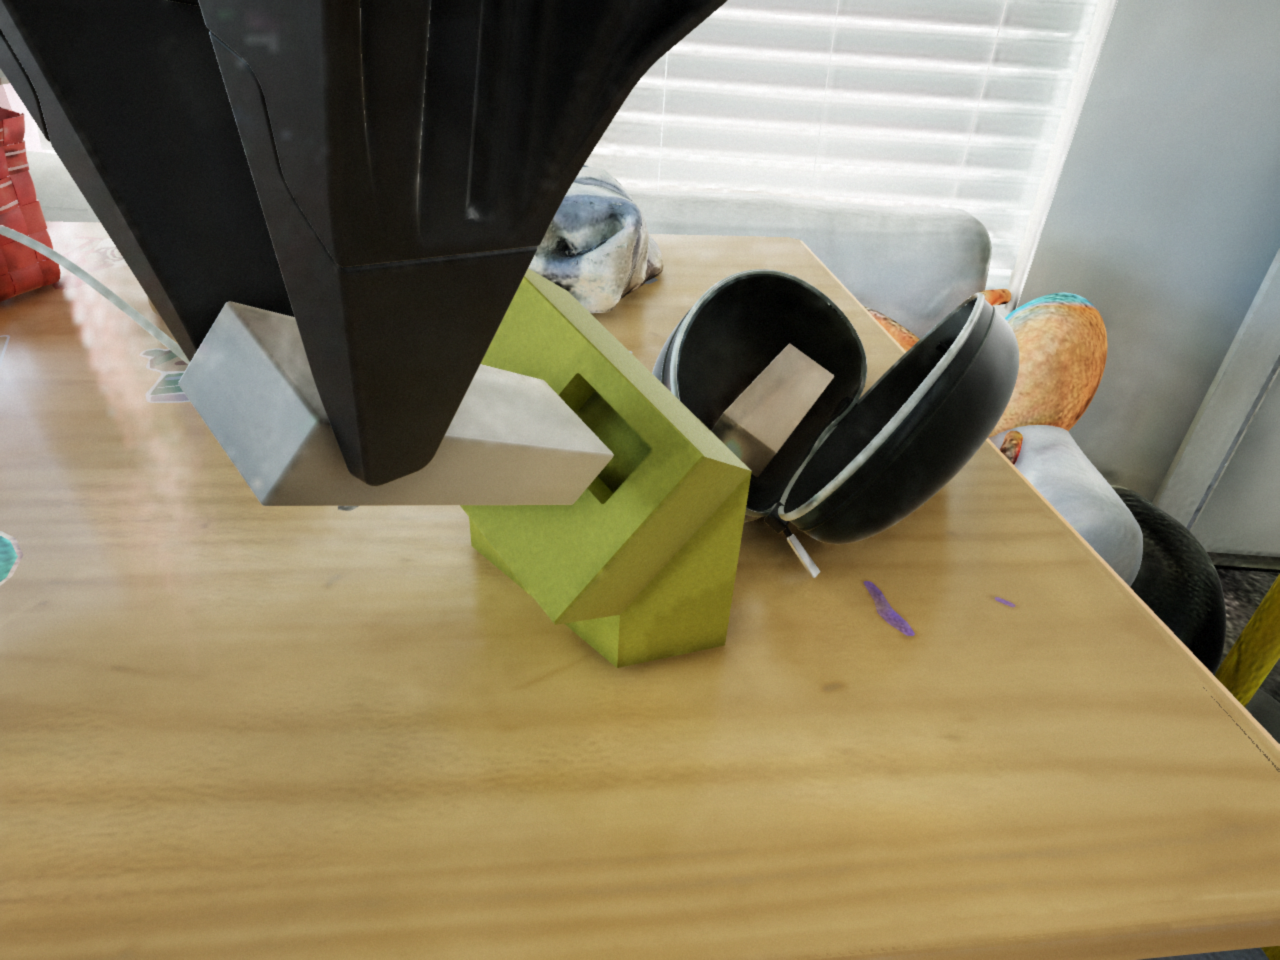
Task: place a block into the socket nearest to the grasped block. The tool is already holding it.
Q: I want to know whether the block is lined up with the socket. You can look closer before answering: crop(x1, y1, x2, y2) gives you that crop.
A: crop(240, 140, 830, 730)
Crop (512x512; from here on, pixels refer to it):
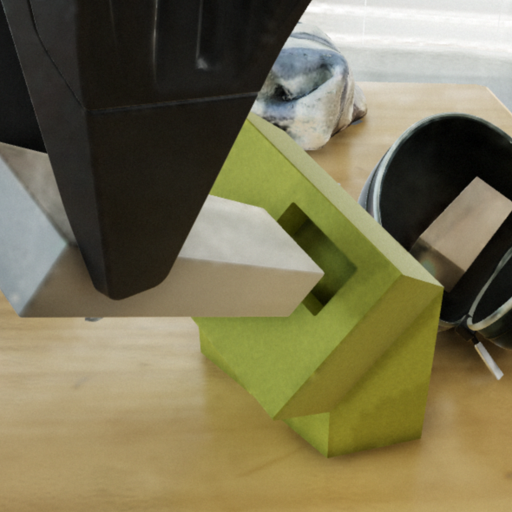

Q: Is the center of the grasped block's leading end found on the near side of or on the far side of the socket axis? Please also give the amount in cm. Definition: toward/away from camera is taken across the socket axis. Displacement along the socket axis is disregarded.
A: Far side, 0.02 cm

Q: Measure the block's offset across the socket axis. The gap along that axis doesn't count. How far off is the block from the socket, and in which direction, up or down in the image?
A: 2.6 mm down

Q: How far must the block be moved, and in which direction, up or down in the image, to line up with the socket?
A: 2.6 mm up

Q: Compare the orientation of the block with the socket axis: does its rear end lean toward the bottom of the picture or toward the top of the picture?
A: Down

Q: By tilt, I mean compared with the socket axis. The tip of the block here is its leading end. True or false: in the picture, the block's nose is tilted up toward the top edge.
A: True

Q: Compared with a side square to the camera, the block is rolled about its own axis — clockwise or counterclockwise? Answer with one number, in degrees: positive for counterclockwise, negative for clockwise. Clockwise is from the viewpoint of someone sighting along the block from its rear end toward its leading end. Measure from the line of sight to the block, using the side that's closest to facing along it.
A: -36

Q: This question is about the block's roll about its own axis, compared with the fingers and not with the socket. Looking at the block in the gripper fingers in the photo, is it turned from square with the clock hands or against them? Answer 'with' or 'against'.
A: with

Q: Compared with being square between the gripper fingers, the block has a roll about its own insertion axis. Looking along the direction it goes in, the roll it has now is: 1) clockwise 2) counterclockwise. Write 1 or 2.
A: 1

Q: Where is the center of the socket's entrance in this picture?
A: (303, 258)

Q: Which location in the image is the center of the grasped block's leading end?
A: (276, 261)

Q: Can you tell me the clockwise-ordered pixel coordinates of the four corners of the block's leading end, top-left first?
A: (263, 206), (326, 273), (289, 318), (229, 251)

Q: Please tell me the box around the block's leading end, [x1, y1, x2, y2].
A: [229, 206, 326, 318]

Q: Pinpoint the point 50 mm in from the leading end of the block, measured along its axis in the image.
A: (125, 242)

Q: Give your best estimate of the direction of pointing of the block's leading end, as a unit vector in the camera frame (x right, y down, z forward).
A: [0.45, 0.02, 0.89]

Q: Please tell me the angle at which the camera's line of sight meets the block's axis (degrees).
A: 33 degrees

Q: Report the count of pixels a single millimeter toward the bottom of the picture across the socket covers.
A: 3.8

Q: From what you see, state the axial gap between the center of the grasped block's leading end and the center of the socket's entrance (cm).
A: 1.22 cm

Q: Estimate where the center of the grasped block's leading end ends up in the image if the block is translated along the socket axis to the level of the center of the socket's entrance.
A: (300, 267)
